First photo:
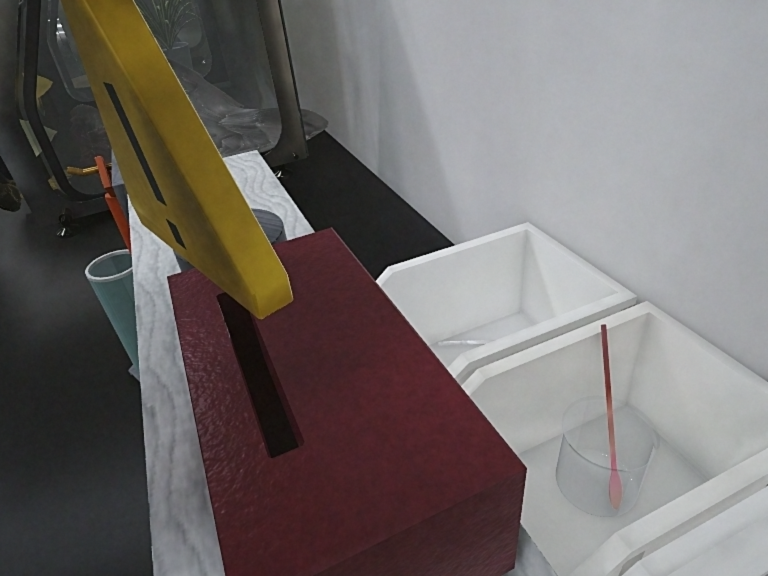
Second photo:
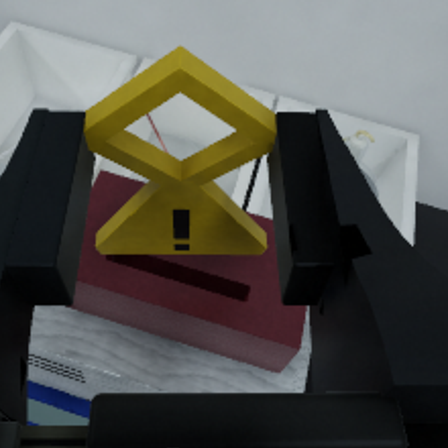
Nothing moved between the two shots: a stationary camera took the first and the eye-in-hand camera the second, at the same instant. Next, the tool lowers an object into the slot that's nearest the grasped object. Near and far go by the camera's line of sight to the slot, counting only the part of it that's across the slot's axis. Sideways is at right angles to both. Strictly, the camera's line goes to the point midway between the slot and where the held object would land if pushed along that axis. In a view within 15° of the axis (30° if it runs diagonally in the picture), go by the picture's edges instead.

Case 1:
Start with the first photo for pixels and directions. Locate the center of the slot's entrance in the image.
[252, 356]
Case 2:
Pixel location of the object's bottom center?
[205, 257]
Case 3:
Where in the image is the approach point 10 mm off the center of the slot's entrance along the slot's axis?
[242, 325]
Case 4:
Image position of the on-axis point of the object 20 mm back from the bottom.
[166, 166]
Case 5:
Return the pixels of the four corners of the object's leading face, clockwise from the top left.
[142, 225], [168, 213], [296, 302], [261, 323]
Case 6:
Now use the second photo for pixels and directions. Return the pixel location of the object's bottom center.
[181, 246]
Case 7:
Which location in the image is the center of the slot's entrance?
[177, 272]
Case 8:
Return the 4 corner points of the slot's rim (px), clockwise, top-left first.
[111, 244], [251, 286], [247, 302], [105, 259]
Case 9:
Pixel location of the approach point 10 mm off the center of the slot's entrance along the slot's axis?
[179, 262]
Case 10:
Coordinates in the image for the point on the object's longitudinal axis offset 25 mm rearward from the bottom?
[181, 215]
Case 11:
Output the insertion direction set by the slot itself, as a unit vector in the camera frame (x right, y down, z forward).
[-0.09, 0.58, 0.81]
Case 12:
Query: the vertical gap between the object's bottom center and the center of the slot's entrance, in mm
30
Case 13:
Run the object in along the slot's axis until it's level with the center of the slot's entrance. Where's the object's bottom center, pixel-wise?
[177, 278]
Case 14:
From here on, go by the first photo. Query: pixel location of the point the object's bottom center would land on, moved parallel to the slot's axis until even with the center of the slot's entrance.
[242, 362]
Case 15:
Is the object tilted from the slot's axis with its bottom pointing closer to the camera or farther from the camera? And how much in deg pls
3° closer
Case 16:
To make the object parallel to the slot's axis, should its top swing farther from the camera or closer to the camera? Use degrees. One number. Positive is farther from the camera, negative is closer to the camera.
-3
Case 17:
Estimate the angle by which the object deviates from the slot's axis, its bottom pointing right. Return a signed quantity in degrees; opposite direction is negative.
3
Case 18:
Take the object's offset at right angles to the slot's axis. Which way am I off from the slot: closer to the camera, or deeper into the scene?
Closer to the camera.
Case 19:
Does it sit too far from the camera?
No.
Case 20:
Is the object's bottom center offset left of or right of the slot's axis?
left
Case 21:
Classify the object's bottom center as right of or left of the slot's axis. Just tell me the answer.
left
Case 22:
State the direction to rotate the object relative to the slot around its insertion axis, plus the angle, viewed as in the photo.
clockwise, 16°
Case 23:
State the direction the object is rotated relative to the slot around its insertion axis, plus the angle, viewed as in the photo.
counterclockwise, 16°
